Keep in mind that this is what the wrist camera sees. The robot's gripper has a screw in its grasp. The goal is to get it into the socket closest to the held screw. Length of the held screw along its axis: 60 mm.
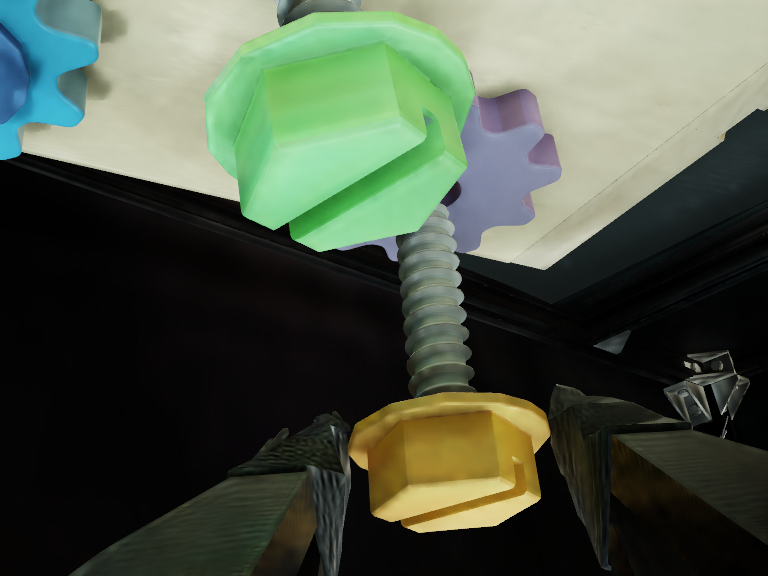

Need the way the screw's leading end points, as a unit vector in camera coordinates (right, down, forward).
[-0.06, -0.84, 0.54]
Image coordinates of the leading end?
(421, 215)
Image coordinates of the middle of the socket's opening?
(428, 194)
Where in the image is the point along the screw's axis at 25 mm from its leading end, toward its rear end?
(433, 322)
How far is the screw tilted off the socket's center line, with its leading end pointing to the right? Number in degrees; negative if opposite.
2
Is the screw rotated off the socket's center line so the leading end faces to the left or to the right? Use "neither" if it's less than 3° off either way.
neither
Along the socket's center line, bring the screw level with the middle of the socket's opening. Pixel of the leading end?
(418, 195)
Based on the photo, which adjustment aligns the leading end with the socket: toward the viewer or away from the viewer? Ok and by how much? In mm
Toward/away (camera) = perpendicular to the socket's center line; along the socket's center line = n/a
0.3 mm away
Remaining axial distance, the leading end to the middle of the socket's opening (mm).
4.9 mm
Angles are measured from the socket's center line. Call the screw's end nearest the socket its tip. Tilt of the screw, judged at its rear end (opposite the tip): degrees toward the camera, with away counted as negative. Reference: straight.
5°
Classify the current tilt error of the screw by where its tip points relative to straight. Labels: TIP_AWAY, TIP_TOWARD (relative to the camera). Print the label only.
TIP_AWAY
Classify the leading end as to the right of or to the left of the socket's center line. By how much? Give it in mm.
2.0 mm left
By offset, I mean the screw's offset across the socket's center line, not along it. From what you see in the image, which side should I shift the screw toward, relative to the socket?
The right
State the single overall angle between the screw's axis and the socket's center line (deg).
5
